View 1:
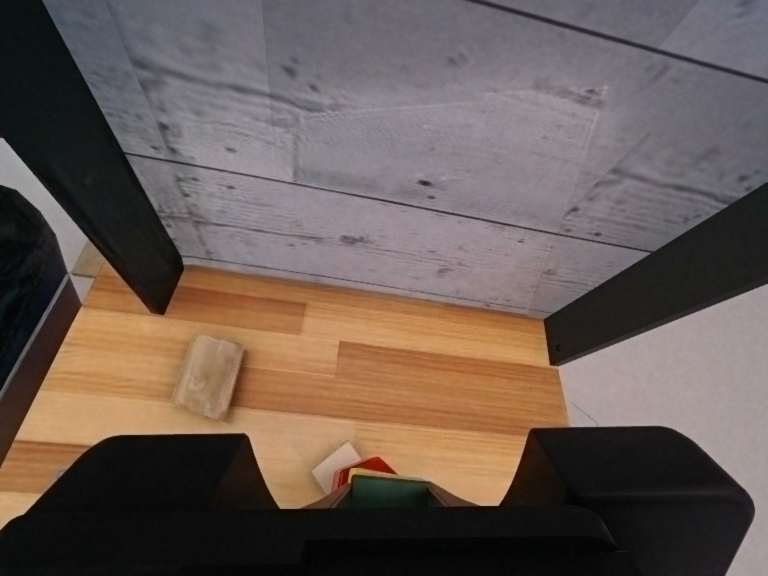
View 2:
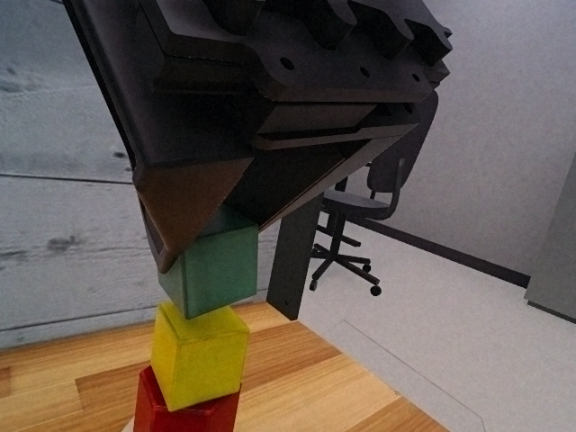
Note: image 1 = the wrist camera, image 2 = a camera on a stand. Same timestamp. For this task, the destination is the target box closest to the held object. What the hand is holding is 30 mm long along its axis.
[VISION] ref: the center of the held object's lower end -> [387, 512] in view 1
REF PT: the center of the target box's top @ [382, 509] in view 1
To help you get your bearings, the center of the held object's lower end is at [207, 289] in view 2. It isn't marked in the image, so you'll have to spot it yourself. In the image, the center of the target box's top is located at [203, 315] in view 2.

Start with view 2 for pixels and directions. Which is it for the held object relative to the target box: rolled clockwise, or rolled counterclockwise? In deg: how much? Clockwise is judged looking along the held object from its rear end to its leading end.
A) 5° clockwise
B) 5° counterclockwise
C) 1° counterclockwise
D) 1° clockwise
B
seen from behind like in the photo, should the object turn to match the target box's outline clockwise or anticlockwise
clockwise
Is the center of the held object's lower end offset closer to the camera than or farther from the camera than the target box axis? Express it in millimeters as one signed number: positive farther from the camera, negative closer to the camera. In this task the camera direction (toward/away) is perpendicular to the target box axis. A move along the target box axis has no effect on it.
0
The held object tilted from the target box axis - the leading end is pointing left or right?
Right
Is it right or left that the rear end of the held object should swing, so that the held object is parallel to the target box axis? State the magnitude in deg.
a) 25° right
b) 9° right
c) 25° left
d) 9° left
b
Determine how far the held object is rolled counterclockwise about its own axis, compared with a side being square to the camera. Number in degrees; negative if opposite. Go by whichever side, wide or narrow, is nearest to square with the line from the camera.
+24
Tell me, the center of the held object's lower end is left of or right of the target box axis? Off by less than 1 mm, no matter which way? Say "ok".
ok
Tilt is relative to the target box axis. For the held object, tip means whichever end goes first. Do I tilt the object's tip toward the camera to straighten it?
Yes.
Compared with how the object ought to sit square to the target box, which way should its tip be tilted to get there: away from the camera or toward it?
Toward it
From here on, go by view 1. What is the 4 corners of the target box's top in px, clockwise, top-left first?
[358, 467], [417, 479], [408, 554], [344, 543]
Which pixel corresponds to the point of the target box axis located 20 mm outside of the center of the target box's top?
[392, 514]
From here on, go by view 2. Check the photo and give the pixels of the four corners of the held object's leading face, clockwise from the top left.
[157, 283], [223, 264], [258, 295], [185, 322]
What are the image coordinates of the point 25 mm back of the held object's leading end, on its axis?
[205, 231]
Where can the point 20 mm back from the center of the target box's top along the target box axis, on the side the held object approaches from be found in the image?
[210, 268]
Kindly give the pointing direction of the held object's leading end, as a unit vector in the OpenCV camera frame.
[-0.05, 0.93, 0.36]
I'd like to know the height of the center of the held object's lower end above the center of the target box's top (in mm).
11 mm
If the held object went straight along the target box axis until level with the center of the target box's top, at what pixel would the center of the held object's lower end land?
[203, 315]
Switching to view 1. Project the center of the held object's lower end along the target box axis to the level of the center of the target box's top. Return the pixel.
[382, 509]
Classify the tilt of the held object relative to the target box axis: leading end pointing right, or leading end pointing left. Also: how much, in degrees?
Right, 12°
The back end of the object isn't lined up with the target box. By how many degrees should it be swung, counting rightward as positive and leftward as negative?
+12°
